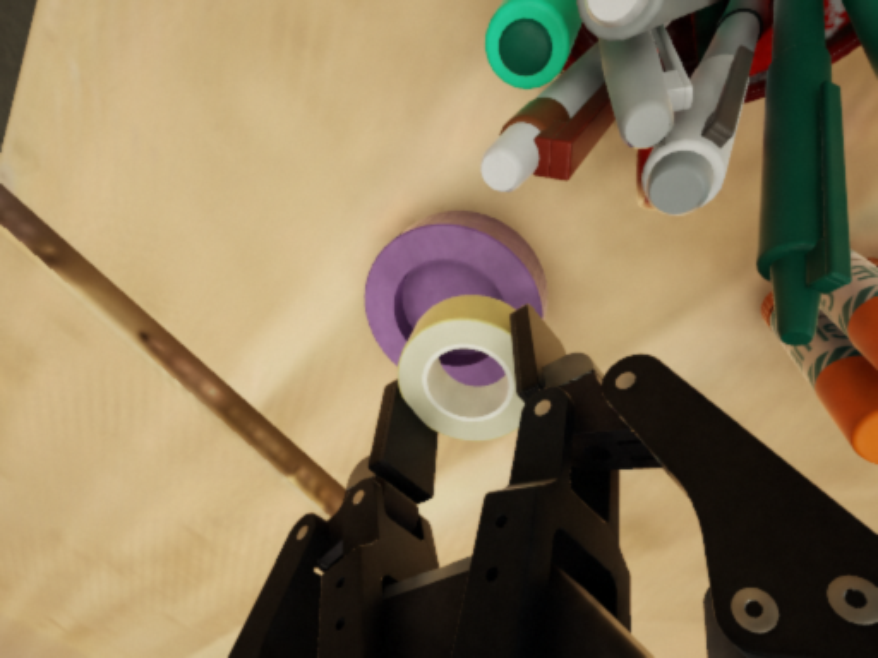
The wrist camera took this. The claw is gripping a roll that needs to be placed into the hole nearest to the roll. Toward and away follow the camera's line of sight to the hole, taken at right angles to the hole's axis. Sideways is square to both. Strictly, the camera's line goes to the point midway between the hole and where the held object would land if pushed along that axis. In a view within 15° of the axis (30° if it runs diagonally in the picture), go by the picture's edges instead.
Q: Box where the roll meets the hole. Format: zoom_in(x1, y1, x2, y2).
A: zoom_in(250, 140, 680, 570)
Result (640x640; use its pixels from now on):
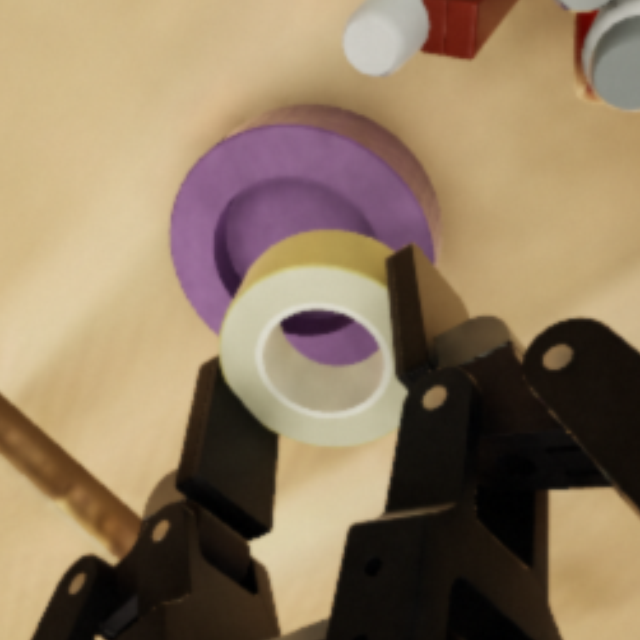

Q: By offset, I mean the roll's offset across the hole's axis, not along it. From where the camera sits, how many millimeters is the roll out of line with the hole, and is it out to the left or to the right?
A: 15.9 mm, to the right

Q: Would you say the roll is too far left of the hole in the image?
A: No

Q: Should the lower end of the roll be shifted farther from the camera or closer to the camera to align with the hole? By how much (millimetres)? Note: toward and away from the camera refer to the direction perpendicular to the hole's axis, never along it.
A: 14.7 mm farther

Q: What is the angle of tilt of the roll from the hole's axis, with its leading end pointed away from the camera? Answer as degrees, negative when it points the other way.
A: 2

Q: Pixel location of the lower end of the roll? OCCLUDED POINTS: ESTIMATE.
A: (333, 319)

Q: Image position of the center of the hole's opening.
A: (295, 260)

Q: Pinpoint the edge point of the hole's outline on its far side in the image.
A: (262, 323)

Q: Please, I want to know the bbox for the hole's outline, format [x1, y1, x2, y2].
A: [213, 176, 381, 335]

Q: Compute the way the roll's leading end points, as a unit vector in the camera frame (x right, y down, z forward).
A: [0.19, -0.45, 0.87]

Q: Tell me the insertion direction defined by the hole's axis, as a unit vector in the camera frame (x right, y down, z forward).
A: [0.28, -0.44, 0.85]

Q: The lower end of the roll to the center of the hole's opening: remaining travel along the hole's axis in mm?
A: 41.8 mm

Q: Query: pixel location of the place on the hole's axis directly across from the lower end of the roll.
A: (249, 331)

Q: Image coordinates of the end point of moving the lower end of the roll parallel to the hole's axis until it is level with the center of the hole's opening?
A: (366, 246)
